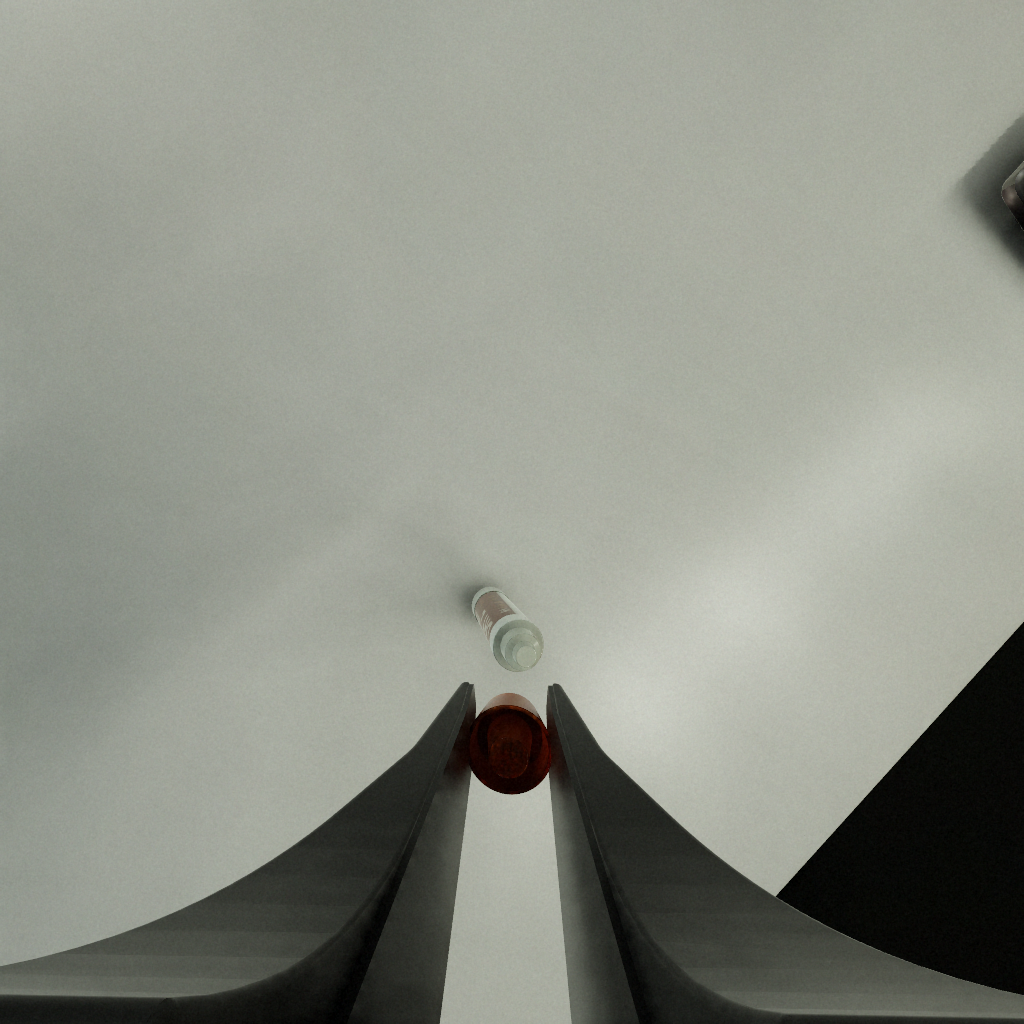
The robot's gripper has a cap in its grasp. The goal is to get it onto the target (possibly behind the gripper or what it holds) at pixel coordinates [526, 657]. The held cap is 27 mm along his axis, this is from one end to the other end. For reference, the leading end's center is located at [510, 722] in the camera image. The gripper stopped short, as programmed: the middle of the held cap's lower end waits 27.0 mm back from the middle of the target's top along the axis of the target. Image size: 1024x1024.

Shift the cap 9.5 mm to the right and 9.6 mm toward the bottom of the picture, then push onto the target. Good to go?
Not yet. That move goes the wrong way. Swing the cap's rear end 14° to the right and 3° toward the bottom of the picture, pivoting on its leading end. Shift the cap 9.5 mm to the right and 9.6 mm toward the top of the picture. Then slide it straight on.
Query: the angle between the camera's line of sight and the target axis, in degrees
18°
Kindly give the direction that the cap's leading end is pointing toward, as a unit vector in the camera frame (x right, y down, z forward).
[0.07, 0.07, 1.00]
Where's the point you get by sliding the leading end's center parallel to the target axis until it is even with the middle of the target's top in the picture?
[495, 691]
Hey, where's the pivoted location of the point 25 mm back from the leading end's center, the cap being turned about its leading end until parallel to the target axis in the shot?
[531, 763]
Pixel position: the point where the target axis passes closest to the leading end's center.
[547, 681]
